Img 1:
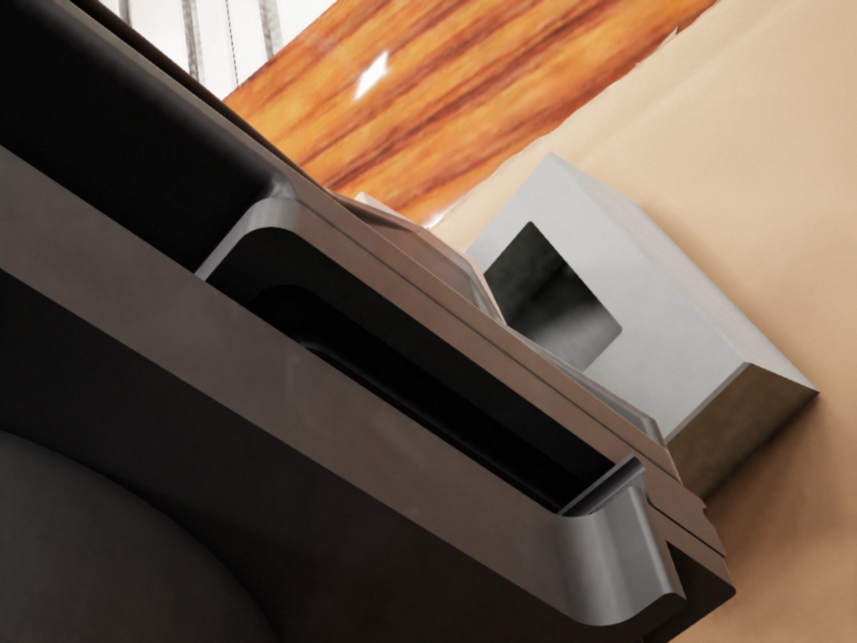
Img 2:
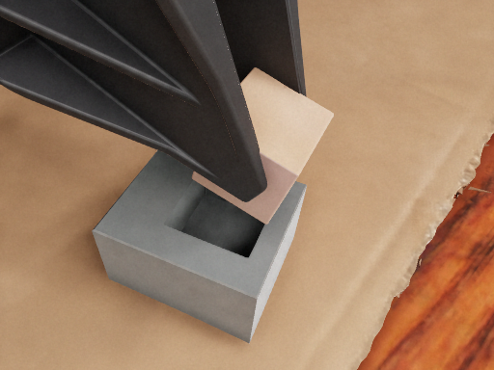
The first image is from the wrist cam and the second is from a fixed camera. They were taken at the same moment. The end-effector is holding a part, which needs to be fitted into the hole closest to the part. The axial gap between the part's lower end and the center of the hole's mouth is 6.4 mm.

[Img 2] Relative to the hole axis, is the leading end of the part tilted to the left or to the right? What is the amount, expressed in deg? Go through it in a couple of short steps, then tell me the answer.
Leading end at (248, 172)
20 mm back along its center line: (266, 136)
If it were straight, that would be at (252, 128)
The difference has a component of 13.5 px to the right
At about 3.28 px/mm, that's 13.5 / 3.28 = 4.1 mm
Its rear end leans asin(4.1 / 20) = 12° that way, so its leading end points to the left
Answer: left, 12°
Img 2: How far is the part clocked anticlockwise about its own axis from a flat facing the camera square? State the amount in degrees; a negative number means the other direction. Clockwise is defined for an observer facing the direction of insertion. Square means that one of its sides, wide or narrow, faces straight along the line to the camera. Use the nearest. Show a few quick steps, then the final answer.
Across its leading end, its midline runs from (212, 151) to (284, 194)
Square to the camera, that would run from (210, 154) to (286, 190)
So it's rolled about 7° clockwise
Answer: -7
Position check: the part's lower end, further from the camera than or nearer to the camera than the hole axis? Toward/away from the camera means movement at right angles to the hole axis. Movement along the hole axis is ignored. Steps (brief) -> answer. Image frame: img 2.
Img 2: leading end at (248, 172), hole at (224, 206)
Img 1: leading end at (446, 362), hole at (519, 333)
Let g be the gap along the axis, d the offset away from img 2's camera, and s the offset to the right in img 2
s ≈ 7.3 mm
In img 2 it looks 12.0 mm out along the axis: 0.62 g + 0.79 d - 0.03 s = 12.0
In img 1 it looks 9.3 mm across the axis (down is positive): 0.99 d - 0.14 s = 9.3
Solving: g = 6.4 mm, d = 10.4 mm
Answer: further
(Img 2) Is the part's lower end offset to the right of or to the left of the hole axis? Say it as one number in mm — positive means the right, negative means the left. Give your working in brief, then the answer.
Leading end at (248, 172), hole at (224, 206)
Gap along the axis ≈ 6.4 mm
Pushed straight in, it lands at (247, 185)
Its miss has a component of 21.2 px to the right
Scale that way ≈ 2.91 px/mm
Offset = 21.2 / 2.91 = 7.3 mm
Answer: 7.3
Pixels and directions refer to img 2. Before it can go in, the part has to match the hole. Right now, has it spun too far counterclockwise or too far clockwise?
clockwise
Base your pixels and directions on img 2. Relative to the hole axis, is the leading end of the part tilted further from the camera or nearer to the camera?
further
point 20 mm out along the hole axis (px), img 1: (449, 309)
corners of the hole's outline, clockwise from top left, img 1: (530, 219), (624, 329), (507, 451), (429, 336)
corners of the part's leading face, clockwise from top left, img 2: (232, 126), (301, 166), (266, 225), (190, 179)
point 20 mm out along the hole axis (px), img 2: (226, 165)
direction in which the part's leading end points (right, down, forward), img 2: [-0.26, 0.53, 0.81]
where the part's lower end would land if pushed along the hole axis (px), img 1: (467, 368)
